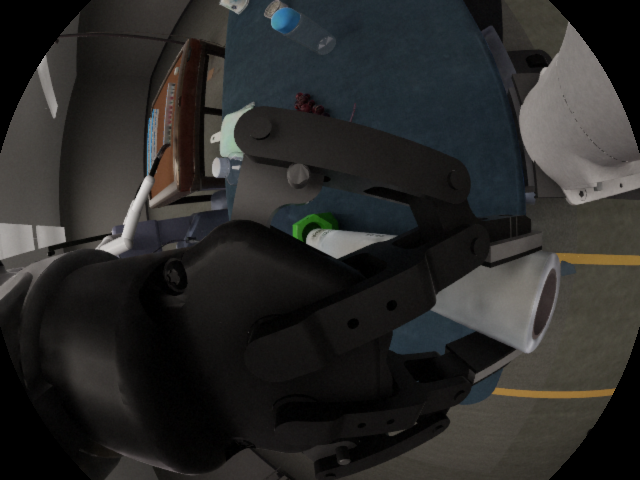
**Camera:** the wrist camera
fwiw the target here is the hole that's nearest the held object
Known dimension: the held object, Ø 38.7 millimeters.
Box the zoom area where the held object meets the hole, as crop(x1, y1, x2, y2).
crop(260, 190, 360, 290)
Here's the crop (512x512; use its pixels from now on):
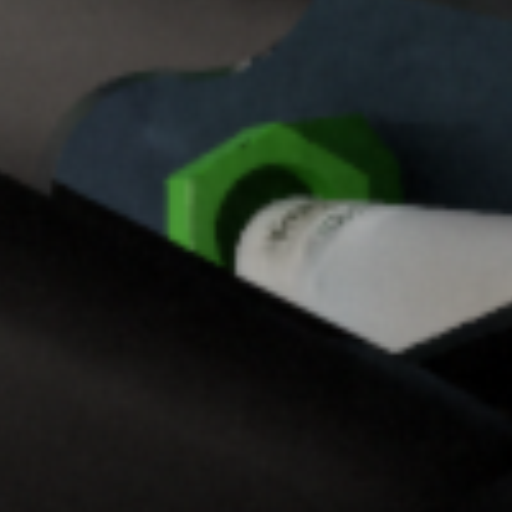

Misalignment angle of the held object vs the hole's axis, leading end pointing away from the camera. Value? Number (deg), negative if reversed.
+0.7

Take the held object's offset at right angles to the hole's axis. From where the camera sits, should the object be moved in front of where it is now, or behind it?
in front

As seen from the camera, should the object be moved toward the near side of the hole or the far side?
near

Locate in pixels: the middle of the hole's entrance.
[281, 230]

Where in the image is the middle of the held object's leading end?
[298, 263]

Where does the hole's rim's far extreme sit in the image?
[345, 243]

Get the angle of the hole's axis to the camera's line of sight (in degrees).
16.2 degrees

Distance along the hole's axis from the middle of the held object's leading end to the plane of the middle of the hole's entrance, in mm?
Hard to tell at this size: probably 0 to 25 mm. A closer look would settle it.

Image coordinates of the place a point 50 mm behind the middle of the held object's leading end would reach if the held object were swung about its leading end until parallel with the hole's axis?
[356, 276]

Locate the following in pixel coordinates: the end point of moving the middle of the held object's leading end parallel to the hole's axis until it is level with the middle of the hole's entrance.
[298, 263]
